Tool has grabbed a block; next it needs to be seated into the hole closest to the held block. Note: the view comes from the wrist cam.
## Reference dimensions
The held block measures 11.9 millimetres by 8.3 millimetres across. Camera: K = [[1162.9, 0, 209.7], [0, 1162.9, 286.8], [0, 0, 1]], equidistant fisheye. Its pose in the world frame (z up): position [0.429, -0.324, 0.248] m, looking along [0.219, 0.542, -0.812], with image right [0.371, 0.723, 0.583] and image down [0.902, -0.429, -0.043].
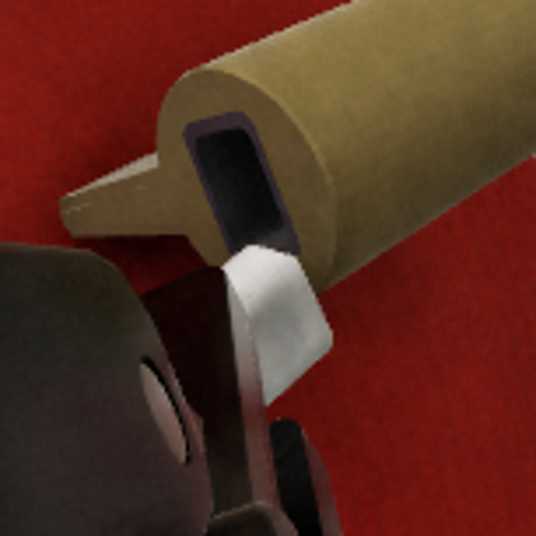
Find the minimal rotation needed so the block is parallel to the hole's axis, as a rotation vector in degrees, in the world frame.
[-9, 0, -11]

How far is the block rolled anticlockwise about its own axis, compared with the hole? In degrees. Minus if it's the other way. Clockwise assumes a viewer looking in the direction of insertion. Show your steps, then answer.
Across its leading end, its midline runs from (274,244) to (317,335)
Matched to the hole, that would run from (267,243) to (324,337)
So it's rolled about 11° clockwise
So: -11

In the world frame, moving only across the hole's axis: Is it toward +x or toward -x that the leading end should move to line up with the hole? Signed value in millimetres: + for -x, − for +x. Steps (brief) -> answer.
Move toward the bottom of the picture ≈ -11.9 mm, along [0.97, 0.00, 0.25]
Move away from the viewer ≈ 4.1 mm, along [0.25, 0.00, -0.97]
x: -11.9 × 0.97 + 4.1 × 0.25 = -10.5 mm
So: 10.5

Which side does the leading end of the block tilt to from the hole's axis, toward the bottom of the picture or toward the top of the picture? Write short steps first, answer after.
Leading end at (296,291)
10 mm back along its center line: (226,351)
If it were straight, that would be at (225,335)
The difference has a component of 15.4 px toward the bottom of the picture
At about 10.22 px/mm, that's 15.4 / 10.22 = 1.5 mm
Its back end leans asin(1.5 / 10) = 9° that way, so its leading end points toward the top of the picture
So: Up

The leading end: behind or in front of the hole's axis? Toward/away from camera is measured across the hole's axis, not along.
In front

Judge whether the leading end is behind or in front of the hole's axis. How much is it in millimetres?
In front, 4.1 mm

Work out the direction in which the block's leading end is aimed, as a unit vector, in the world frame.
[-0.19, 0.97, 0.15]

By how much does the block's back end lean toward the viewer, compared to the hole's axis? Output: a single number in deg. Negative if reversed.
-11

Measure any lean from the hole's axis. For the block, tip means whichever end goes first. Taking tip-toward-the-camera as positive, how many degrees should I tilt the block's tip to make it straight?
-11 degrees

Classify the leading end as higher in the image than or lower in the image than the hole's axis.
Lower

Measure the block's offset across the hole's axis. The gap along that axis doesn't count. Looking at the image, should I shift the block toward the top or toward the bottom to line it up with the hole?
Shift it toward the top of the image.

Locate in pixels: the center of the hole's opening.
(240,190)

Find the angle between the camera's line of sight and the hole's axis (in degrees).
54 deg

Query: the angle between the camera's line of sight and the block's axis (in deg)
66 deg

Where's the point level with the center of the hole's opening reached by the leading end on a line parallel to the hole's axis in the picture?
(318,277)
